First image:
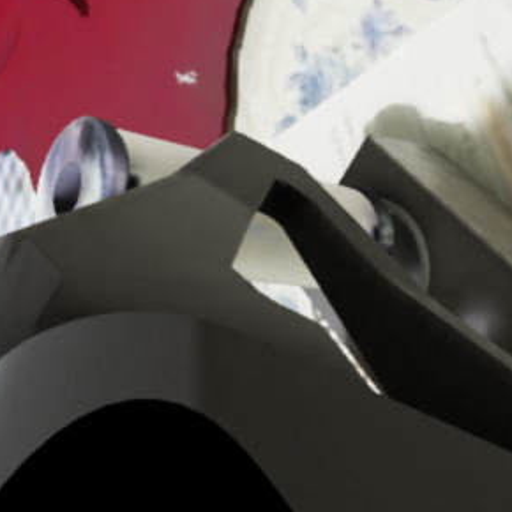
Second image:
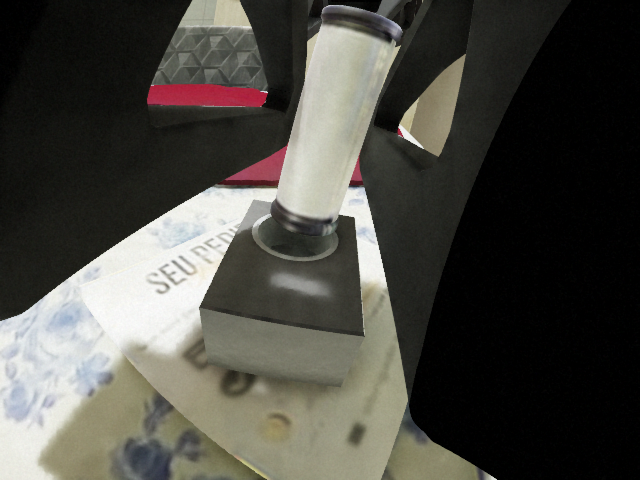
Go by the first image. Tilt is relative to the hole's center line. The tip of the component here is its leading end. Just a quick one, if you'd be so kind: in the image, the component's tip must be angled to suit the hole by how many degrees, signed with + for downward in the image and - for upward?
-6°
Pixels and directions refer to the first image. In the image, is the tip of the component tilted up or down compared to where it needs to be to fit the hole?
down
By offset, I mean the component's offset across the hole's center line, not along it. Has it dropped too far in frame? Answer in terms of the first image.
No
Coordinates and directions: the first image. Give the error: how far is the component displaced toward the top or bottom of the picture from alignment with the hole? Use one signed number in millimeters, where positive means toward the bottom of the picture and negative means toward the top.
-5 mm
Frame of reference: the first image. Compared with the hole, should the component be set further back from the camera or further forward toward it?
Further forward
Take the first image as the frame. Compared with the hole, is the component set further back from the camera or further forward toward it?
Further back
